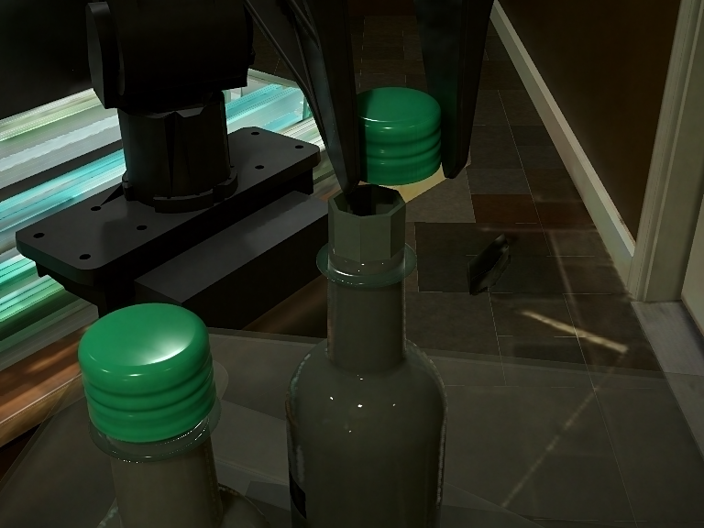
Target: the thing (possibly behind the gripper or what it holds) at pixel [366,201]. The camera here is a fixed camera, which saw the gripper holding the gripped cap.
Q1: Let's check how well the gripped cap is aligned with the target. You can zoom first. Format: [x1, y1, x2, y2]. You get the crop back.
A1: [270, 40, 490, 260]
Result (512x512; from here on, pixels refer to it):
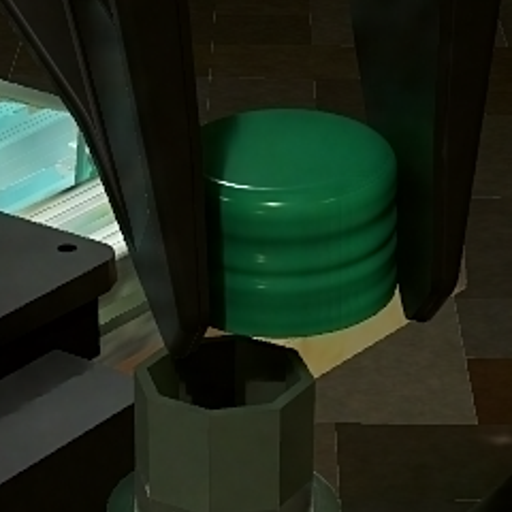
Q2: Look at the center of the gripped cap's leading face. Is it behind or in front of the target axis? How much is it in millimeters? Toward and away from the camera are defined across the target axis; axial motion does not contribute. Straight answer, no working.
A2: Behind, 8.9 mm
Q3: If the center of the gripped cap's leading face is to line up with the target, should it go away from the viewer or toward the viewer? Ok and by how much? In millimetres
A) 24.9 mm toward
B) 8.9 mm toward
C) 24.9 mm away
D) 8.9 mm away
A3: B
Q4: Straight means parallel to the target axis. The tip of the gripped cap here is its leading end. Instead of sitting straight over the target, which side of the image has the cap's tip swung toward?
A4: Right
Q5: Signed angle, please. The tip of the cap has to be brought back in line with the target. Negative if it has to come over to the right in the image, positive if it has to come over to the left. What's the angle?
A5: 1.6°
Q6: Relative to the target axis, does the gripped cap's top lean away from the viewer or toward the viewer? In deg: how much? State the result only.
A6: Toward, 3.1 deg
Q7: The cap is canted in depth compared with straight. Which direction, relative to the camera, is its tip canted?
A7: Away from the camera
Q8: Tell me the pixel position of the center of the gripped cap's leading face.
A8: (282, 285)
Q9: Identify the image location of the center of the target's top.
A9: (224, 373)
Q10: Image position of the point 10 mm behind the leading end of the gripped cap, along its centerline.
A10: (281, 203)
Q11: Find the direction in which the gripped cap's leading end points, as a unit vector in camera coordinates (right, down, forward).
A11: [0.04, 0.83, 0.56]
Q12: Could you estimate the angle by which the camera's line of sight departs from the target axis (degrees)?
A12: 63.0 deg
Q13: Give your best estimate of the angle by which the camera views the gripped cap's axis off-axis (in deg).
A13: 62.4 deg
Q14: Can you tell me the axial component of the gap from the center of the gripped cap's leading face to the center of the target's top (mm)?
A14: 6.7 mm
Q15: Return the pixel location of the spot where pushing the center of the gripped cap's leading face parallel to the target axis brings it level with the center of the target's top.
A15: (281, 338)
